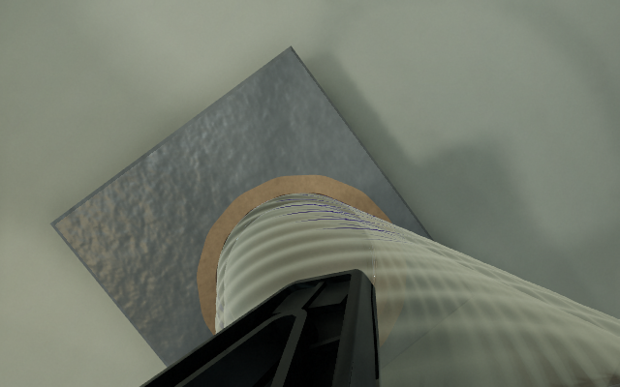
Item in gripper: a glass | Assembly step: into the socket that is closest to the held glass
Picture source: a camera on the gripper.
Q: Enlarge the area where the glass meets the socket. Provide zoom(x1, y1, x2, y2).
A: zoom(170, 67, 490, 387)
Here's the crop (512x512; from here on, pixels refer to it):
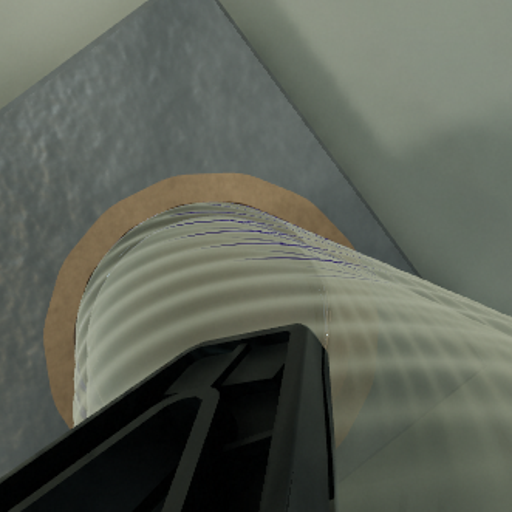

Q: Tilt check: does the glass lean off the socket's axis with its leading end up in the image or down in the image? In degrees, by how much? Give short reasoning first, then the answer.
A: Leading end at (206,328)
10 mm back along its center line: (216,344)
If it were straight, that would be at (211,336)
The difference has a component of 7.8 px down in the image
At about 4.75 px/mm, that's 7.8 / 4.75 = 1.6 mm
Its tail end leans asin(1.6 / 10) = 9° that way, so its leading end points up in the image
Answer: up, 9°

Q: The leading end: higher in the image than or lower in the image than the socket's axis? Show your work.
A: Leading end at (206,328), socket at (214,340)
Gap along the axis ≈ 5.6 mm
Pushed straight in, it lands at (204,323)
Its miss has a component of 16.9 px up in the image
Scale that way ≈ 4.4 px/mm
Offset = 16.9 / 4.4 = 3.8 mm
Answer: higher

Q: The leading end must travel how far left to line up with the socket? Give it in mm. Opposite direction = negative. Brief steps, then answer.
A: Leading end at (206,328), socket at (214,340)
Gap along the axis ≈ 5.6 mm
Pushed straight in, it lands at (204,323)
Its miss has a component of 10.3 px left
Scale that way ≈ 4.41 px/mm
Offset = 10.3 / 4.41 = 2.3 mm
Answer: -2.3

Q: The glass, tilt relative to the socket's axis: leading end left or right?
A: left

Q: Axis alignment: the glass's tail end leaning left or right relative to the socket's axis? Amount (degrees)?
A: right, 7°
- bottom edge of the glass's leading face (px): (202,448)
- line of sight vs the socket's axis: 12°
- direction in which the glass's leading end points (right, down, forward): [-0.23, -0.20, 0.95]
